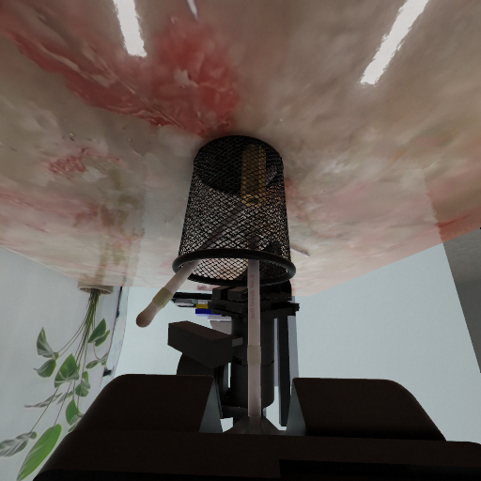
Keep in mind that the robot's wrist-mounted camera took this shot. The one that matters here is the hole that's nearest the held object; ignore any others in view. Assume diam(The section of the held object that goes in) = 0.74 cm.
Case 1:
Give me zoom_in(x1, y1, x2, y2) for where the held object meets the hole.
zoom_in(180, 180, 300, 300)
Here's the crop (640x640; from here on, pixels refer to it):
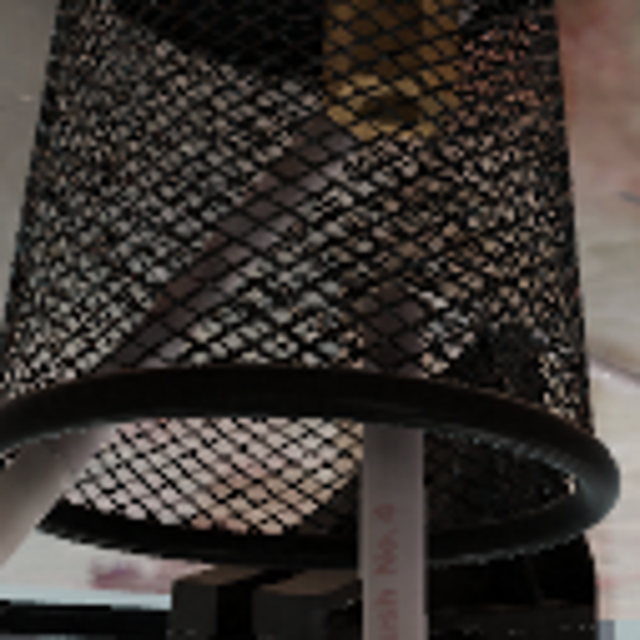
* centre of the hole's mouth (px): [390, 108]
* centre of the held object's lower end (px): [391, 285]
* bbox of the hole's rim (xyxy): [358, 91, 422, 124]
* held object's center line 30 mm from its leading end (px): [393, 530]
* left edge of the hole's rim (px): [358, 108]
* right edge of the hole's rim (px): [422, 108]
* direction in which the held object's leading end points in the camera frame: [0.01, -0.96, 0.28]
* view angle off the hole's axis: 59.1°
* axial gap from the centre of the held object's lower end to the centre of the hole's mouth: 28.0 mm
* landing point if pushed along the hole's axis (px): [394, 89]
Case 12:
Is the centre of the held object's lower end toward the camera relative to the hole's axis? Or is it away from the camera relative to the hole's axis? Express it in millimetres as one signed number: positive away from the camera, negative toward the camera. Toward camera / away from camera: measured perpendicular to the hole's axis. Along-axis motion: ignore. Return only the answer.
-4.9
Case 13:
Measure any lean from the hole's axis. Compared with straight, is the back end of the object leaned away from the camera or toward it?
Away from the camera
